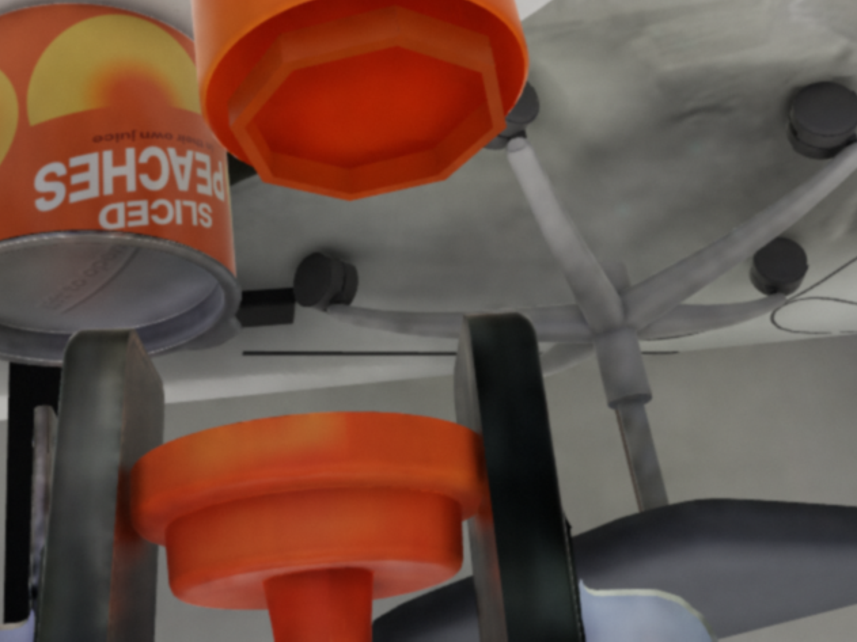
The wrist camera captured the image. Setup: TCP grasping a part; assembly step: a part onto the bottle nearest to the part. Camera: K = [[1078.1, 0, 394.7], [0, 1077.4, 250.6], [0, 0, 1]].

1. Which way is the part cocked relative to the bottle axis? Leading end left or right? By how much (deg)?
right, 3°
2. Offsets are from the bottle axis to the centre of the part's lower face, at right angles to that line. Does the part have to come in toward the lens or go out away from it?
in
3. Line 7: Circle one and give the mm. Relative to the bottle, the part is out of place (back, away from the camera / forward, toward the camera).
Back, away from the camera, 10.8 mm
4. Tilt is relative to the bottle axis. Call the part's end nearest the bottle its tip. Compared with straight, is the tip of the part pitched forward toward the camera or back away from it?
The tip is pitched forward toward the camera.
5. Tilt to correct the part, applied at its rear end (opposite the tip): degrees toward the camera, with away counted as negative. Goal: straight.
3°
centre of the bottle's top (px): (372, 127)
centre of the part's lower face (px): (311, 461)
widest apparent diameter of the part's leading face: 355 px
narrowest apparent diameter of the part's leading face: 89 px
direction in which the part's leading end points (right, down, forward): [-0.08, -0.90, 0.42]
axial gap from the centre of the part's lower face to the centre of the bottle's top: 31.7 mm
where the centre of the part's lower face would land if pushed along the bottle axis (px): (283, 191)
